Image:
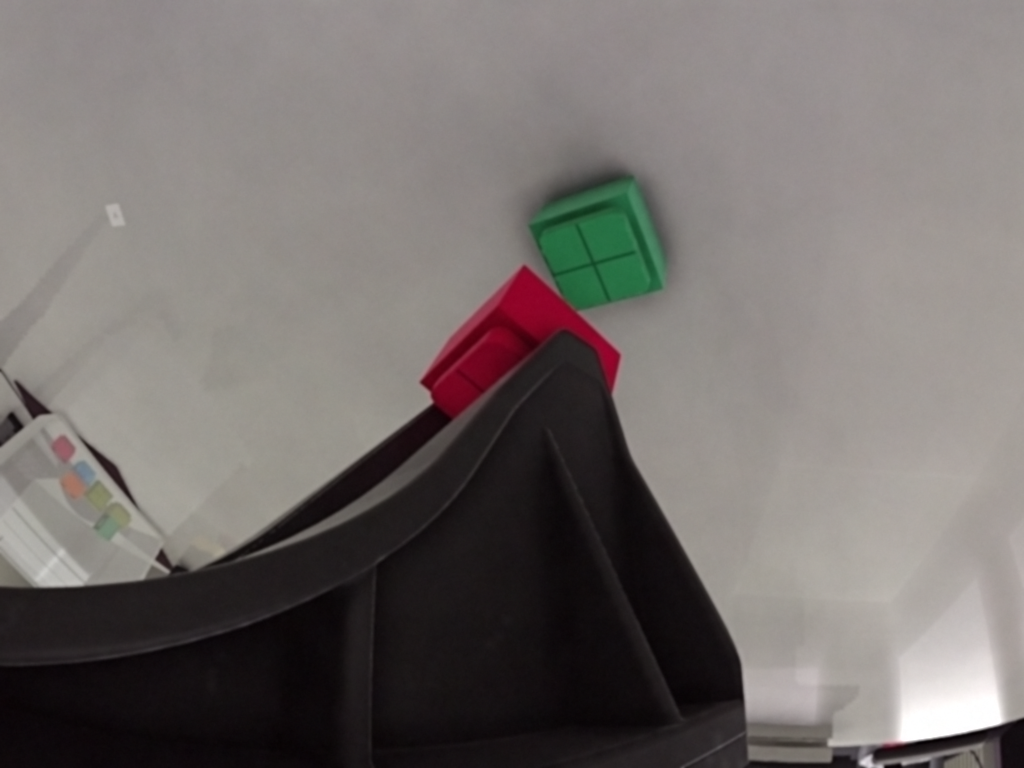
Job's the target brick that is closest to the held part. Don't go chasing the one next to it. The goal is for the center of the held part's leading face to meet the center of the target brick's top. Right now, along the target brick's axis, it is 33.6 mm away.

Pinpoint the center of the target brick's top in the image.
[593, 263]
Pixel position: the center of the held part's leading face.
[531, 345]
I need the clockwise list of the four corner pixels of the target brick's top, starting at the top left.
[534, 236], [620, 209], [652, 292], [569, 312]
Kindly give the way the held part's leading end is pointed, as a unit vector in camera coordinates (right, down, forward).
[0.29, -0.61, 0.74]
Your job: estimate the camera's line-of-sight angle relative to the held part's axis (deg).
38
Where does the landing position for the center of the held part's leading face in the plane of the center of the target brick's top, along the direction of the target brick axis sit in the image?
[562, 283]
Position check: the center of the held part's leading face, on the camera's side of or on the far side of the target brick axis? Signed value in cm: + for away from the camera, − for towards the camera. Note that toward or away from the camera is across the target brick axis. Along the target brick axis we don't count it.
1.0
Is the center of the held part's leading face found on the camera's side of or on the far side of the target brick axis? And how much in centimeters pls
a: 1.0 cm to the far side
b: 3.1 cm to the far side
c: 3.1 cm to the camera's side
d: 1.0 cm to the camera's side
a
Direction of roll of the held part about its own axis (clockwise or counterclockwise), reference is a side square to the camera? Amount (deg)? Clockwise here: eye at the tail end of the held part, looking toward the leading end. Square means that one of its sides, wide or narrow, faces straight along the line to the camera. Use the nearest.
20° clockwise
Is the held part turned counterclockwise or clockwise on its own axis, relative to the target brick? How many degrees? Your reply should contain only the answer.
24° counterclockwise
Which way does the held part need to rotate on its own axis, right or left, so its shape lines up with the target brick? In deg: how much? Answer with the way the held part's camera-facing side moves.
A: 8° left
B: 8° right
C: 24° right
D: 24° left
C
